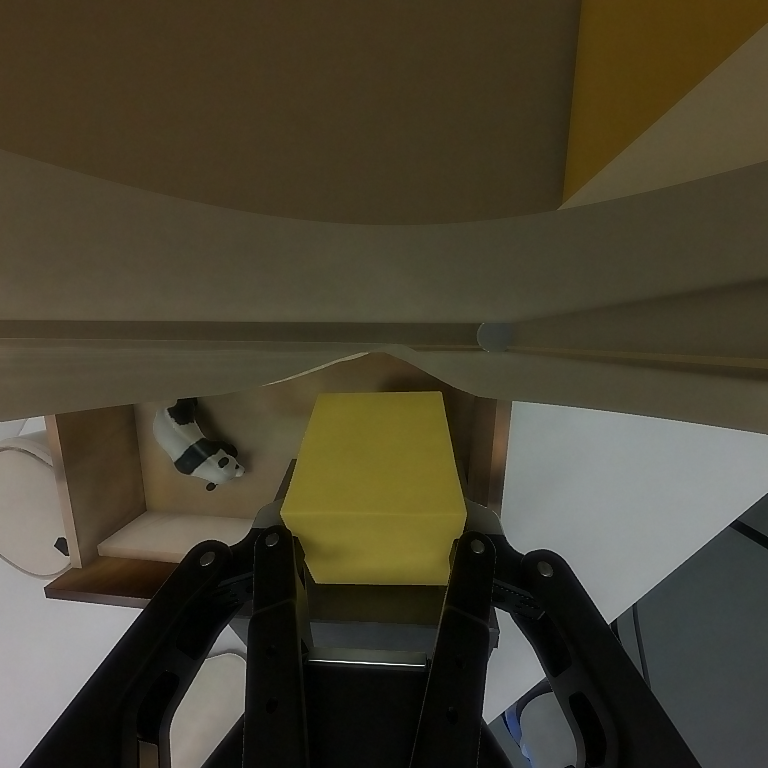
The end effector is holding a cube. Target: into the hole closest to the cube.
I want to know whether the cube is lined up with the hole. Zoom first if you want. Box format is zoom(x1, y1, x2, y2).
zoom(280, 350, 590, 660)
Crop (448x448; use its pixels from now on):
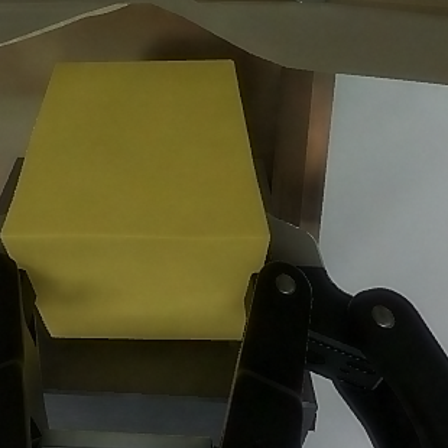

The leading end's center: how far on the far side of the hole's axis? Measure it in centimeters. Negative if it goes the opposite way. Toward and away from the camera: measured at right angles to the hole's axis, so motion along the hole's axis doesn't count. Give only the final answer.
-0.09

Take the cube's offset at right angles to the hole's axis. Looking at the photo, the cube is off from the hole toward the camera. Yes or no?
Yes

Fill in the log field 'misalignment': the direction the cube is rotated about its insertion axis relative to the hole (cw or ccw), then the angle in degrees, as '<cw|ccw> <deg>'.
ccw 2

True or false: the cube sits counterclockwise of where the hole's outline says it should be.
True.

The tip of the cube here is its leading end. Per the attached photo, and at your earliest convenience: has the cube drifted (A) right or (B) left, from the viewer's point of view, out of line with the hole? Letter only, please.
A

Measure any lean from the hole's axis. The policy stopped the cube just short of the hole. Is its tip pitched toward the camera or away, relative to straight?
Its tip is pitched away from the camera.

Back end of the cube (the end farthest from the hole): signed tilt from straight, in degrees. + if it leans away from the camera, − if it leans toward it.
-5°

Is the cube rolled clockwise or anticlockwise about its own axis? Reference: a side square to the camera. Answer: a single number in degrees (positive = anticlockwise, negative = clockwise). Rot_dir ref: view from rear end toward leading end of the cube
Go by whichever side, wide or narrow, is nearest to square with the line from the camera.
-7

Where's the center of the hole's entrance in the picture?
(143, 246)

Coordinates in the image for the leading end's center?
(149, 243)

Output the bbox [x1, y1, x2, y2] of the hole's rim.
[36, 177, 238, 346]

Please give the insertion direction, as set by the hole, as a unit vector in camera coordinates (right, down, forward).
[0.05, 0.85, 0.53]

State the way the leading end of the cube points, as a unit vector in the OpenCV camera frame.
[0.05, 0.79, 0.61]

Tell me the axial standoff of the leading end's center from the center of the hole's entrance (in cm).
0.29

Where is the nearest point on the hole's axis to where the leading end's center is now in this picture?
(142, 241)

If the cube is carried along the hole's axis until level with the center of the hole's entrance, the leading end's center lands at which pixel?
(149, 247)
